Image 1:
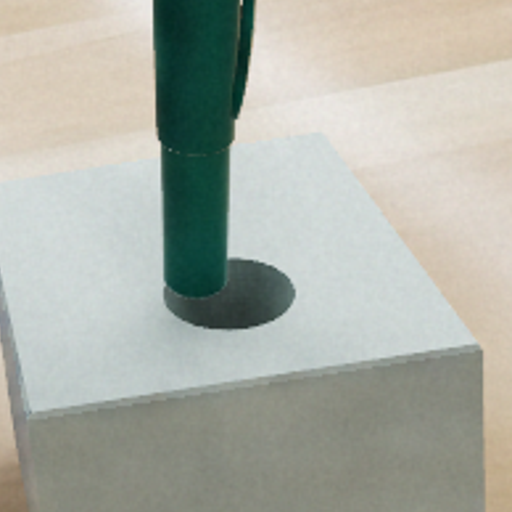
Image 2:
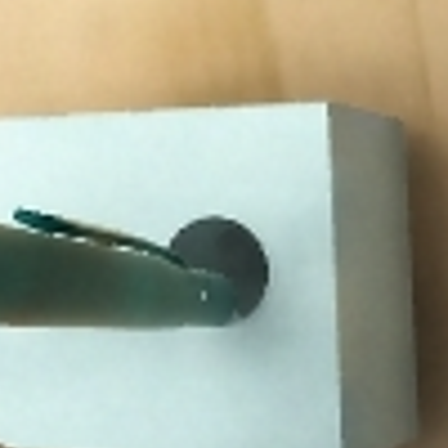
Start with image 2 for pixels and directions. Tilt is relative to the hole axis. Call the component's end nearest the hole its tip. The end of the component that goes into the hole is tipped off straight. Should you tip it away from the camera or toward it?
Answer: toward

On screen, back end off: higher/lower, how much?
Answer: Higher, 4°

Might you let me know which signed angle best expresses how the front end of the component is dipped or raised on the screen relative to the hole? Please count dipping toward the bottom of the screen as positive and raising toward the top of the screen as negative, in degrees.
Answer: +4°

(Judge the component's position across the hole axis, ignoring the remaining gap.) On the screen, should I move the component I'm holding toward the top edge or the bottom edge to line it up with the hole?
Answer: top

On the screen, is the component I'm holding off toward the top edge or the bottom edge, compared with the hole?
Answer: bottom
